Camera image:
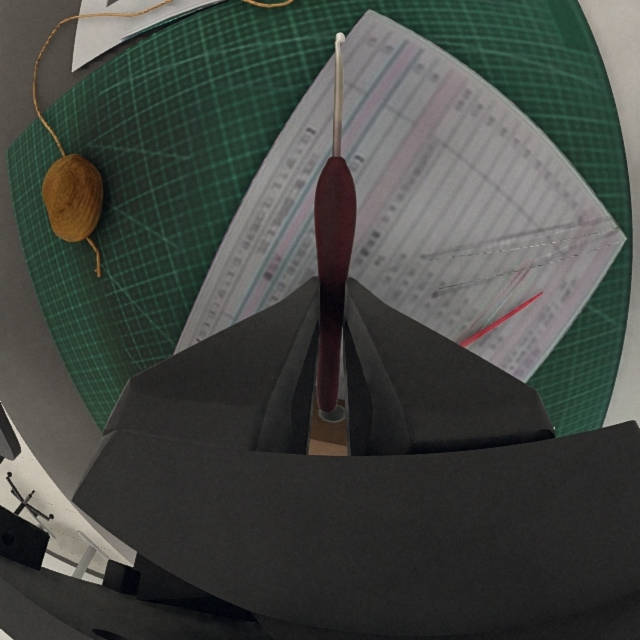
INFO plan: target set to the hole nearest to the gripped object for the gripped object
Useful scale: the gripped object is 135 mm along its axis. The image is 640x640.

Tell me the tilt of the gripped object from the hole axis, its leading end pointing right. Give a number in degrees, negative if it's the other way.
0
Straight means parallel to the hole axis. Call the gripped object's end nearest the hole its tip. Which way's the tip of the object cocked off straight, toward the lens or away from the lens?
Toward
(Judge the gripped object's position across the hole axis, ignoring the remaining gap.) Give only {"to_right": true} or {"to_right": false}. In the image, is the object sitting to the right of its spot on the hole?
{"to_right": false}
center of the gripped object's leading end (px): (326, 409)
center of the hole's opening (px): (332, 412)
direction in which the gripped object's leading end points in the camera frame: [-0.02, 0.82, 0.57]
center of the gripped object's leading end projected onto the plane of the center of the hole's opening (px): (326, 412)
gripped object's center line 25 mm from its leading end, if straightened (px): (328, 370)
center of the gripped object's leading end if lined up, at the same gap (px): (332, 409)
